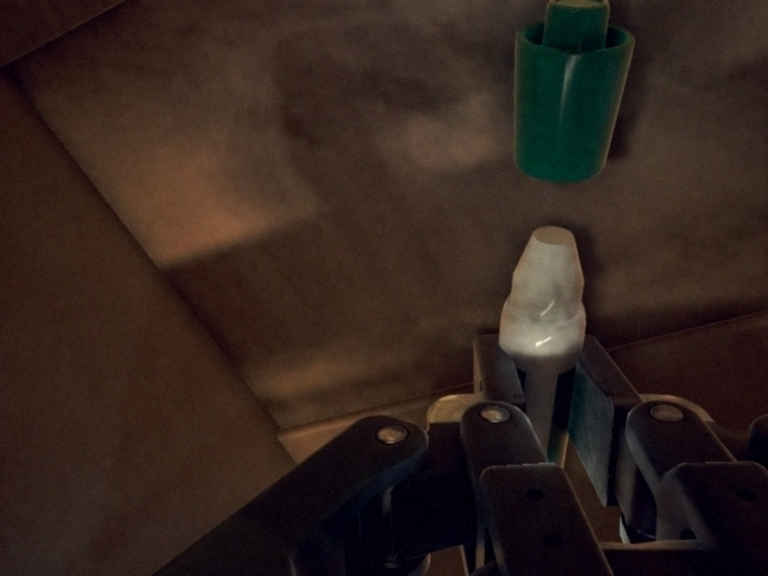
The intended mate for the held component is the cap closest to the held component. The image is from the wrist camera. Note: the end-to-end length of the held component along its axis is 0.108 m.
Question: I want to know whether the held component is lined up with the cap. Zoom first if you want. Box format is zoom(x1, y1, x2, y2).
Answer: zoom(370, 10, 730, 370)
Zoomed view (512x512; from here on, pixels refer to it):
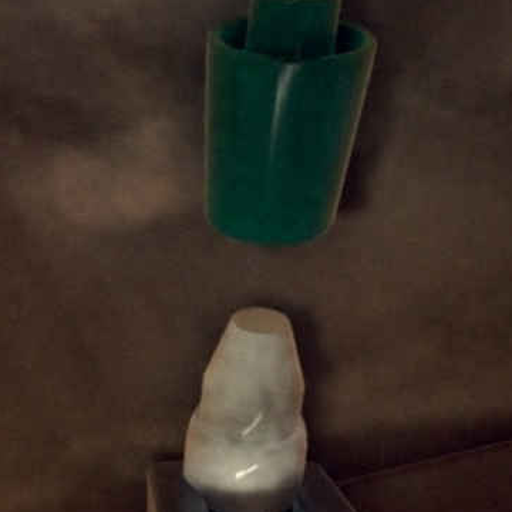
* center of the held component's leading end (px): (260, 320)
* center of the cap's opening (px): (268, 217)
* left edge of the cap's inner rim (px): (210, 212)
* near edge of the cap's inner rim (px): (264, 242)
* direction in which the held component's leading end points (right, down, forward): [-0.02, -0.85, -0.53]
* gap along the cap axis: 1.69 cm
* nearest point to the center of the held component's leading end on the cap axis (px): (253, 330)
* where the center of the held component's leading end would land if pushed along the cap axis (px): (275, 208)
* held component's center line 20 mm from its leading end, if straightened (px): (246, 434)
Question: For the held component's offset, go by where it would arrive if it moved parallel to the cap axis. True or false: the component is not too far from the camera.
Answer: False
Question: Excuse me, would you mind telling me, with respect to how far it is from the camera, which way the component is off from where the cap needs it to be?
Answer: Too far from the camera
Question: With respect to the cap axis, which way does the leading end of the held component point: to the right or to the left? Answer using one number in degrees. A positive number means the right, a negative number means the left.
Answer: 0
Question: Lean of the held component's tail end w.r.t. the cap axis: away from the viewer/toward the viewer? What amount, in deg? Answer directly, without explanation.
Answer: toward, 3 degrees
